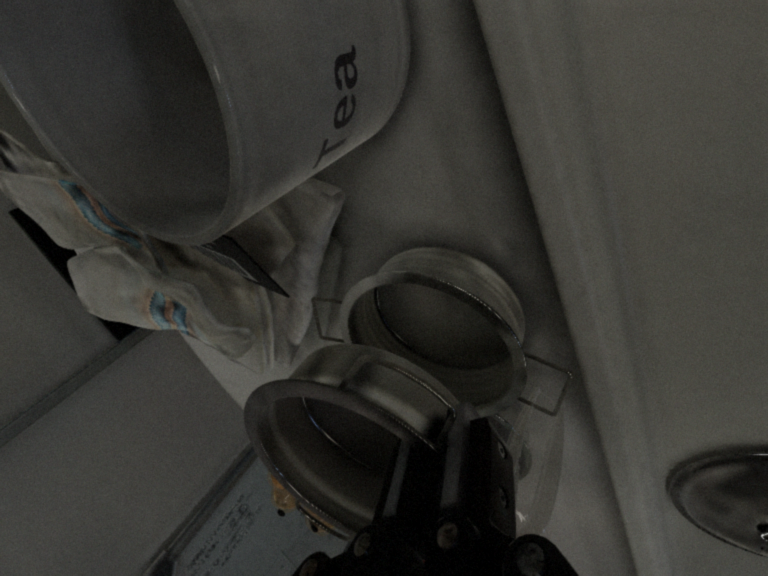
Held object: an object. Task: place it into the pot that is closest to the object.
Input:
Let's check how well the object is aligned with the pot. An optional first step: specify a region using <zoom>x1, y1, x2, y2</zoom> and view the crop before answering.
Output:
<zoom>240, 220, 550, 530</zoom>
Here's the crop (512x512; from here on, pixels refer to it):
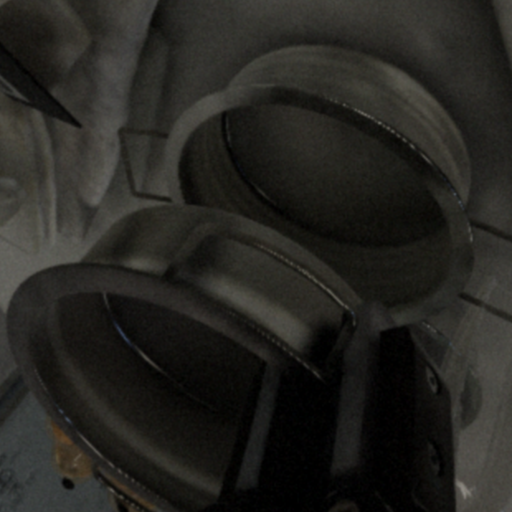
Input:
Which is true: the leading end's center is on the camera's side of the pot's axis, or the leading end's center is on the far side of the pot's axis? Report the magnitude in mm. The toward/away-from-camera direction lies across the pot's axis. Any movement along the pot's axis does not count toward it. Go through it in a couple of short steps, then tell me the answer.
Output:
Leading end at (233,326), pot at (302,222)
Gap along the axis ≈ 38.9 mm
Pushed straight in, it lands at (287,223)
Its miss has a component of 8.2 px away from the camera
Scale that way ≈ 2.02 px/mm
Offset = 8.2 / 2.02 = 4.1 mm
So: Far side, 4.1 mm
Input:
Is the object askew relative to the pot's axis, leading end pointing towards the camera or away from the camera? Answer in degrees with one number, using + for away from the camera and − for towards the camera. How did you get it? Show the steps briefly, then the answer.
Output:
If it were straight, the object would be seen about 63° from end-on
It's seen about 57° from end-on
Its tail end leans 63 - 57 = 6° towards the camera, so its leading end points away from the camera
So: 6
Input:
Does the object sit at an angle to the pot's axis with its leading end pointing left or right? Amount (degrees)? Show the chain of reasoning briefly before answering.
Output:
Leading end at (233,326)
30 mm back along its center line: (180,429)
If it were straight, that would be at (178,433)
The difference has a component of 0.2 px right
At about 4.41 px/mm, that's 0.2 / 4.41 = 0.0 mm
Its tail end leans asin(0.0 / 30) = 0° that way
So: 0 degrees
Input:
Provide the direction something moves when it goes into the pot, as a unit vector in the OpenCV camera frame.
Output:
[0.43, -0.58, 0.69]
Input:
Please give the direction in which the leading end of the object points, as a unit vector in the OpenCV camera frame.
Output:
[0.40, -0.51, 0.76]
